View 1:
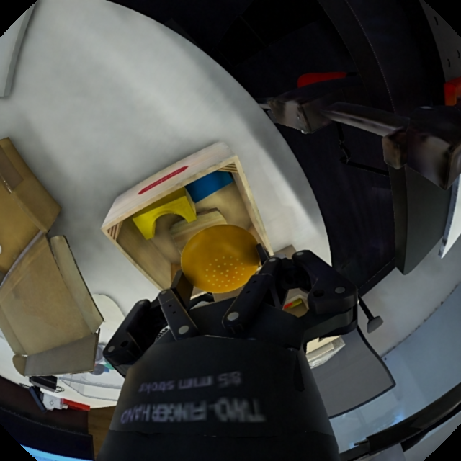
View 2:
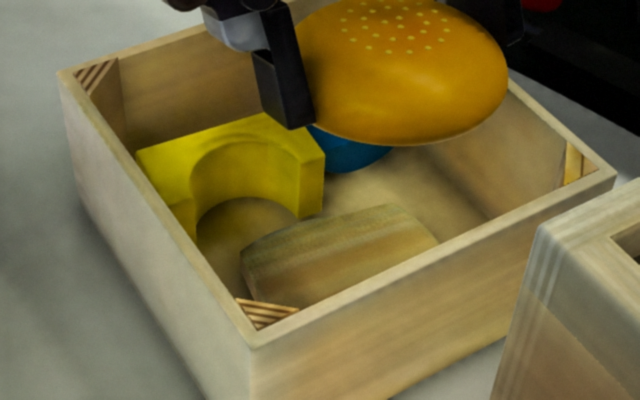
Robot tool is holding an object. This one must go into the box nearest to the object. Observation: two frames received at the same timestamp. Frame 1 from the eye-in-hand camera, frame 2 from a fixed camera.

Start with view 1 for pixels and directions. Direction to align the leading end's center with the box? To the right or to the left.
Left
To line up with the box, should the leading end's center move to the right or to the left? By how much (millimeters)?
Left, 18.6 mm
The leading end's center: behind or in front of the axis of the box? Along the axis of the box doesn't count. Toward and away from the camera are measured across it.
Behind
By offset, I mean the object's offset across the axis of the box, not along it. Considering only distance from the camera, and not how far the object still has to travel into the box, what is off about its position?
It is too far from the camera
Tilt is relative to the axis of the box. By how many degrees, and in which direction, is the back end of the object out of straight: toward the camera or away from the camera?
6.6°, toward the camera
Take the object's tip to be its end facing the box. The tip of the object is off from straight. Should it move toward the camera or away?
toward
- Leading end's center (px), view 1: (220, 258)
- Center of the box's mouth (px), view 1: (197, 248)
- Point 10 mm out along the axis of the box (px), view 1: (199, 255)
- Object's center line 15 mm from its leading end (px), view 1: (223, 268)
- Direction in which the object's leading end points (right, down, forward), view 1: [-0.22, -0.47, 0.85]
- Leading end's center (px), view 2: (390, 82)
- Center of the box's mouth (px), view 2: (327, 120)
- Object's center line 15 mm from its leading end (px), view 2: (393, 41)
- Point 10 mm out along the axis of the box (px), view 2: (329, 96)
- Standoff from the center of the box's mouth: 15.0 mm
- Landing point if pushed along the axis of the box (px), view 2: (386, 119)
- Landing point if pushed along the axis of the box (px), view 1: (217, 247)
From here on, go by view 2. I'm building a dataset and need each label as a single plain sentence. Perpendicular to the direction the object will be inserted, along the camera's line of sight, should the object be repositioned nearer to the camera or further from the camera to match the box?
It should be repositioned nearer to the camera.
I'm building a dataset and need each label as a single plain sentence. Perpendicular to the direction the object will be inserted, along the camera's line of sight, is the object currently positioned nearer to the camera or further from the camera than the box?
It is positioned further from the camera.
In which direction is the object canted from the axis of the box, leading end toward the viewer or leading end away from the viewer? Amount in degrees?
Toward, 6.3°
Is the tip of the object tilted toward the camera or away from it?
toward
